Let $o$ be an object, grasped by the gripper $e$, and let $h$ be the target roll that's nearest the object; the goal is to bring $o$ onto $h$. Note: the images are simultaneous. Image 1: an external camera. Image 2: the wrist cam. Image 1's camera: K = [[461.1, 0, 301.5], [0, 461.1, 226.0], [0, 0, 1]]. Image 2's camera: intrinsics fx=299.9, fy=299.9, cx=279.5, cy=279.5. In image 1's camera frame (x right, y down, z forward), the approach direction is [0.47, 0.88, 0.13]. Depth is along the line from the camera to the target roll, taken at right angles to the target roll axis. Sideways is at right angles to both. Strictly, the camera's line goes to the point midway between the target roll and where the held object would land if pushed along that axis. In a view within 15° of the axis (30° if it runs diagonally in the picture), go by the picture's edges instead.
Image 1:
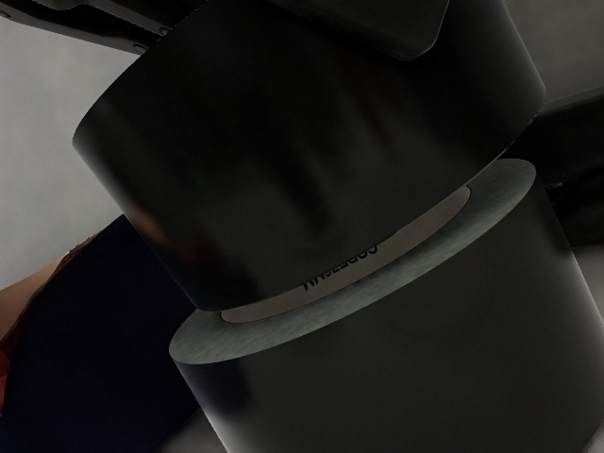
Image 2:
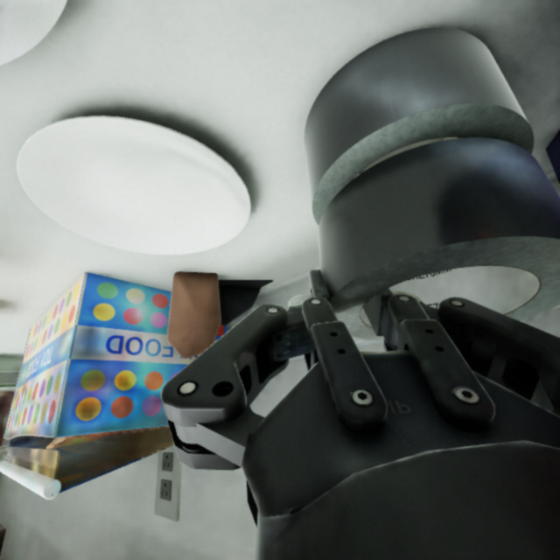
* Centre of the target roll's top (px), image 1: [339, 246]
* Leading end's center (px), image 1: [351, 189]
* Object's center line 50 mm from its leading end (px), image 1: [257, 41]
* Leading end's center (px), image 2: [417, 225]
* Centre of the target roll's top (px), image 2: [410, 195]
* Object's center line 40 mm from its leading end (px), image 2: [435, 287]
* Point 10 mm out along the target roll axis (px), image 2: [415, 210]
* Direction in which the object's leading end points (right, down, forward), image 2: [0.00, -0.87, 0.48]
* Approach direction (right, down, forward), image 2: [-0.07, -0.92, 0.38]
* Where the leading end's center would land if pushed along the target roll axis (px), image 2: [412, 208]
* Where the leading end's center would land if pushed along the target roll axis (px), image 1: [369, 224]
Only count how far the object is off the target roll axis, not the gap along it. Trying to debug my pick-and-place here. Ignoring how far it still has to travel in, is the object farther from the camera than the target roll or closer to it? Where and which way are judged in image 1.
Farther
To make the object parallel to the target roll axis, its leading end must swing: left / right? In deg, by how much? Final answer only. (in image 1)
Left, 5.4°
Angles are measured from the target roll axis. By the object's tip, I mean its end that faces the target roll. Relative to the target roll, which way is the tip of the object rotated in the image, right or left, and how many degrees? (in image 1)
Right, 5.4 degrees
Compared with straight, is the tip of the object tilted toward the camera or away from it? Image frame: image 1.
The tip is tilted 5.2° away from the camera.
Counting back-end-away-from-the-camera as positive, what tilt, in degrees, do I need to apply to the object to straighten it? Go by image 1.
5.2 degrees
